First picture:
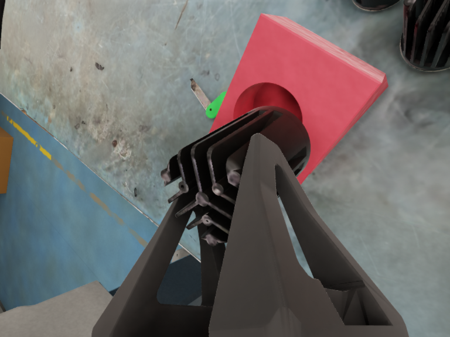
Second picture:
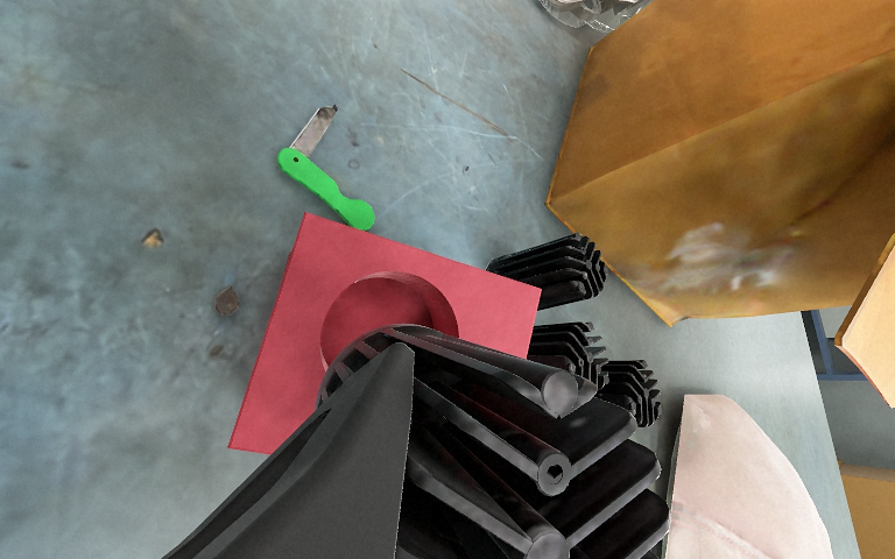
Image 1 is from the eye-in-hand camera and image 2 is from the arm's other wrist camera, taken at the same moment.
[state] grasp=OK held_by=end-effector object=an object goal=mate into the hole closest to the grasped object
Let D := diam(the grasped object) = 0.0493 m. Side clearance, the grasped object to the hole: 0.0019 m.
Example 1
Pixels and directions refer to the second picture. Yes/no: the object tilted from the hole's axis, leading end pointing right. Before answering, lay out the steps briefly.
Leading end at (401, 406)
50 mm back along its center line: (465, 473)
If it were straight, that would be at (458, 475)
The difference has a component of 7.3 px right
At about 5.31 px/mm, that's 7.3 / 5.31 = 1.4 mm
Its tail end leans asin(1.4 / 50) = 2° that way, so its leading end points left
Answer: No

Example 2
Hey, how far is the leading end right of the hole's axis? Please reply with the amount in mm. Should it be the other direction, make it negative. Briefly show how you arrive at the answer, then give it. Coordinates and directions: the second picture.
Leading end at (401, 406), hole at (393, 340)
Gap along the axis ≈ 30.7 mm
Pushed straight in, it lands at (384, 386)
Its miss has a component of 8.2 px left
Scale that way ≈ 2.64 px/mm
Offset = 8.2 / 2.64 = 3.1 mm
Answer: -3.1

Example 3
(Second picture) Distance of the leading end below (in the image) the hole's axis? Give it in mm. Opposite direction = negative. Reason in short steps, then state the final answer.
Leading end at (401, 406), hole at (393, 340)
Gap along the axis ≈ 30.7 mm
Pushed straight in, it lands at (384, 386)
Its miss has a component of 45.1 px down in the image
Scale that way ≈ 2.68 px/mm
Offset = 45.1 / 2.68 = 16.8 mm
Answer: 16.8
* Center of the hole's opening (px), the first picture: (265, 120)
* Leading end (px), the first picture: (270, 145)
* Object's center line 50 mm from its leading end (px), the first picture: (231, 176)
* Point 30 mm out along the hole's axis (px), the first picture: (247, 131)
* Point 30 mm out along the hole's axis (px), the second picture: (411, 348)
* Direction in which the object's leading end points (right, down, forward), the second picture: [-0.34, 0.07, 0.94]
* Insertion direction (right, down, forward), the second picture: [-0.31, 0.06, 0.95]
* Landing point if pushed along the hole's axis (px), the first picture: (286, 132)

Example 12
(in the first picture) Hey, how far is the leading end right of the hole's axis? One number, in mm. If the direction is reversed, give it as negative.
16.0
